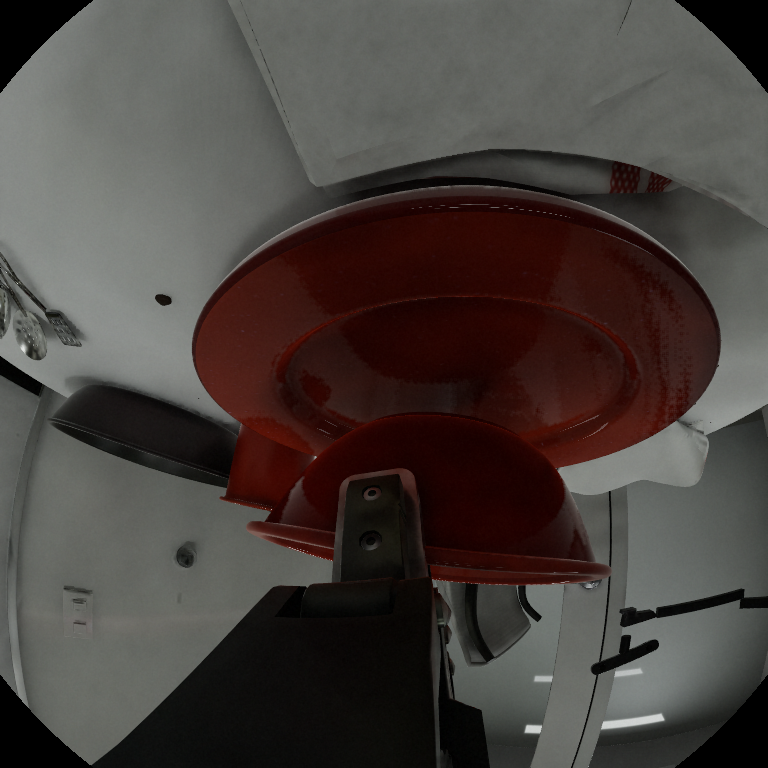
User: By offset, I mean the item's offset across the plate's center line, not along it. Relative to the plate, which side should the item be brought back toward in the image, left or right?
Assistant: Right
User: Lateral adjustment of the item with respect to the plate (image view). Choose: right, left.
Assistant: Right
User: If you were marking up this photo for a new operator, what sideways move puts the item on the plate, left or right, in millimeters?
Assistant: Right, 11.4 mm
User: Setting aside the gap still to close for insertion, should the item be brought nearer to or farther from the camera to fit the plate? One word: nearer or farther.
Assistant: nearer
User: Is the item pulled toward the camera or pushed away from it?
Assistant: pushed
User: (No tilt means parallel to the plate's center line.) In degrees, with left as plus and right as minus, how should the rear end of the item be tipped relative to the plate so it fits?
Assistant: -4°
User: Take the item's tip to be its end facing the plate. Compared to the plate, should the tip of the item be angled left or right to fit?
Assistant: Left.
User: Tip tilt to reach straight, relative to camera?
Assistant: 10° toward the camera.
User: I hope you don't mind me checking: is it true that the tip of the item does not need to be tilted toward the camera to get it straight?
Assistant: No
